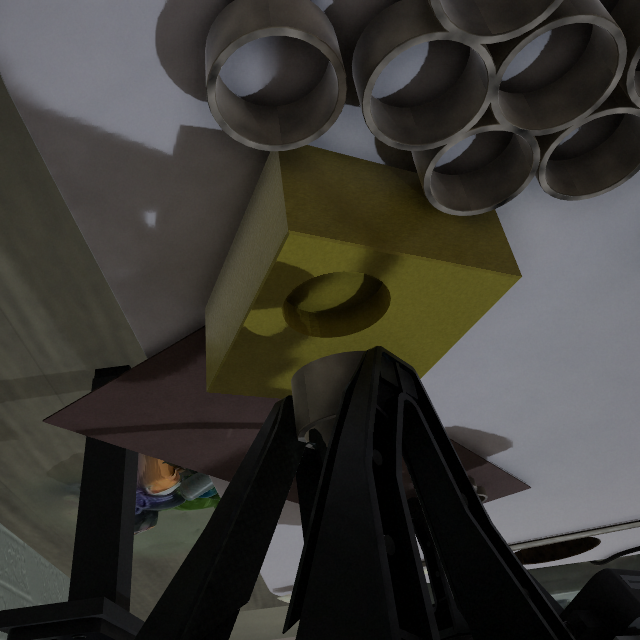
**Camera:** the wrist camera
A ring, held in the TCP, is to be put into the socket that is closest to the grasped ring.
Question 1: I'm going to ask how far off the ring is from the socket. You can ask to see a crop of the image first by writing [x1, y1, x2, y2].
[210, 220, 440, 450]
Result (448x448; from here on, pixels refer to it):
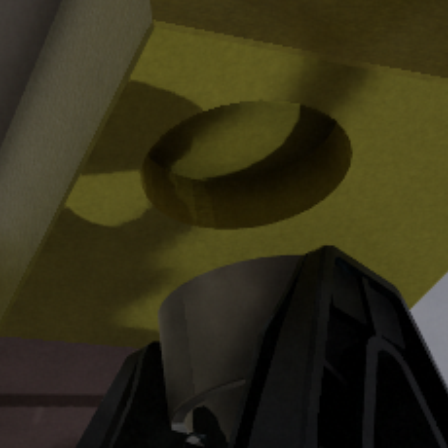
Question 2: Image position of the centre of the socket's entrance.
[246, 169]
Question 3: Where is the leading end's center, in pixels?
[266, 305]
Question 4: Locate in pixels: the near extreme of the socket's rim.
[235, 102]
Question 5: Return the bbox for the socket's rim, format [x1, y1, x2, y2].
[140, 100, 351, 229]
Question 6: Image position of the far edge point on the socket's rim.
[256, 227]
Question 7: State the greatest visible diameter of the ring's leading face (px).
220 px
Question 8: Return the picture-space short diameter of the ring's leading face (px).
89 px
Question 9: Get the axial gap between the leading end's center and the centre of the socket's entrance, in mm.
17.7 mm
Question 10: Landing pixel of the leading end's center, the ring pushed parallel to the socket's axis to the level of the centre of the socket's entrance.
[246, 183]
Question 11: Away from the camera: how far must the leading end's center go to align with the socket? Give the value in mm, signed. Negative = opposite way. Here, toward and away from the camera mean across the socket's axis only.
-2.8
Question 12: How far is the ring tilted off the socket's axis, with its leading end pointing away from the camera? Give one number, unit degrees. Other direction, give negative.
-5.6
